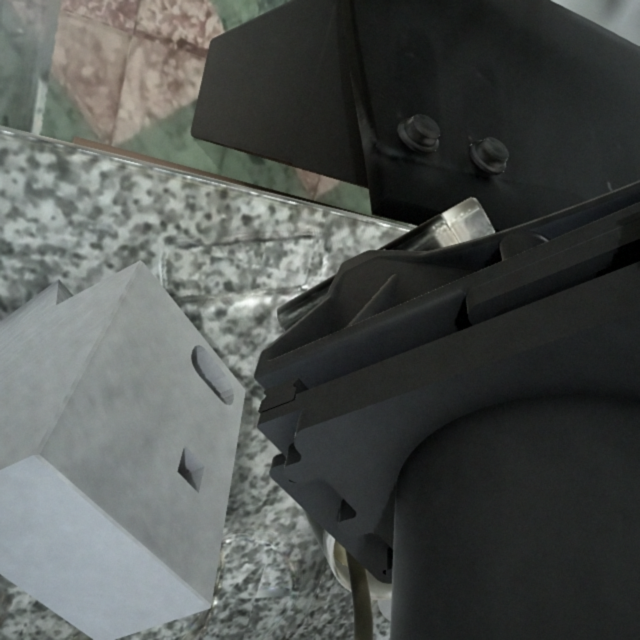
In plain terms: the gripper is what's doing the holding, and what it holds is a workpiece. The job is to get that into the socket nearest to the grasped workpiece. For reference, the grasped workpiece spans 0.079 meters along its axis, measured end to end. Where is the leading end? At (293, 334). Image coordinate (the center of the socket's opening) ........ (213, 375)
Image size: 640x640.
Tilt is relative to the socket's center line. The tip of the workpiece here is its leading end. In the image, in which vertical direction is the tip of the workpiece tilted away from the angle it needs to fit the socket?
Down
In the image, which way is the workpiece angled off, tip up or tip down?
Tip down
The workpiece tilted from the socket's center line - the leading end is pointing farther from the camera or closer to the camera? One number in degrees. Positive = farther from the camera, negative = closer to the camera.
0
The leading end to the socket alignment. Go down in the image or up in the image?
Down
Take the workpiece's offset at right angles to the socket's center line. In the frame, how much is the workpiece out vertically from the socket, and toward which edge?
2 mm, toward the top edge
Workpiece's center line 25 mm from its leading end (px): (350, 301)
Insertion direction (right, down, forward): [-0.88, 0.40, 0.26]
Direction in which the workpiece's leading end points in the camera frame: [-0.84, 0.47, 0.27]
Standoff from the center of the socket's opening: 35 mm
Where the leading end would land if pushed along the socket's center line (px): (214, 370)
